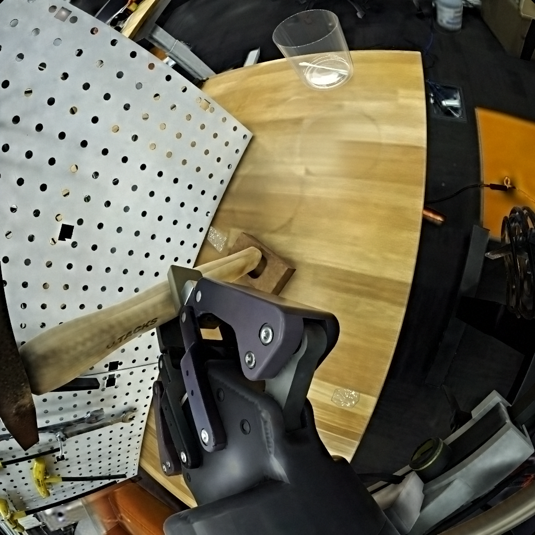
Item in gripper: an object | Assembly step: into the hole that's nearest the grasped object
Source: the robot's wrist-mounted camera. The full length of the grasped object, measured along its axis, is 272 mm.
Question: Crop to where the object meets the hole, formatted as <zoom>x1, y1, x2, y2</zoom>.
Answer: <zoom>170, 180, 300, 310</zoom>
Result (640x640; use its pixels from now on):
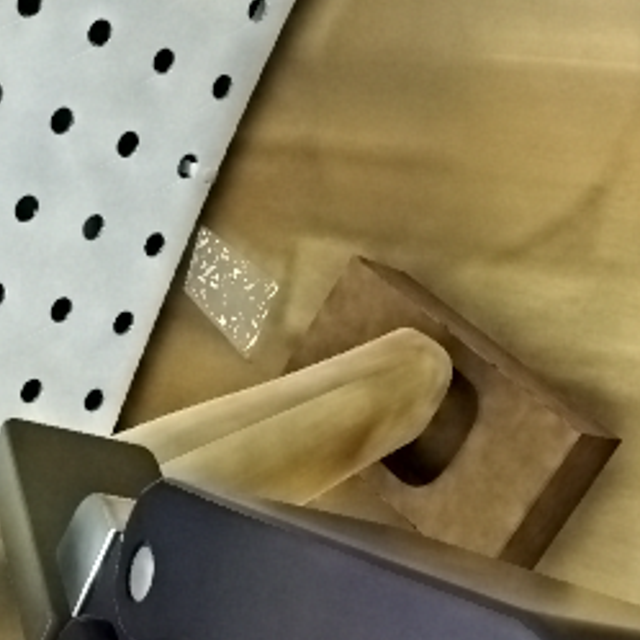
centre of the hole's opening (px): [425, 423]
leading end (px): [404, 385]
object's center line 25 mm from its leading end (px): [365, 404]
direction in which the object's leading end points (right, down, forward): [0.28, -0.19, 0.94]
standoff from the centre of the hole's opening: 12.2 mm
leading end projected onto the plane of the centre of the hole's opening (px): [431, 391]
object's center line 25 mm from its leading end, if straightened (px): [345, 373]
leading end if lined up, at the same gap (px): [399, 419]
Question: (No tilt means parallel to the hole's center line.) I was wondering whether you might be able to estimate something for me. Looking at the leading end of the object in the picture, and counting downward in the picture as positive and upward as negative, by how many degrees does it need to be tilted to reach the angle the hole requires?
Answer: +13°
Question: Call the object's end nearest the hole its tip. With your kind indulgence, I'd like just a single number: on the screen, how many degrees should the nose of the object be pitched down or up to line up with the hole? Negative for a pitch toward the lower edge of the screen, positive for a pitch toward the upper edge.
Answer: -13°
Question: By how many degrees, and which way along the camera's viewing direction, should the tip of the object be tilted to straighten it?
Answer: 13° toward the camera
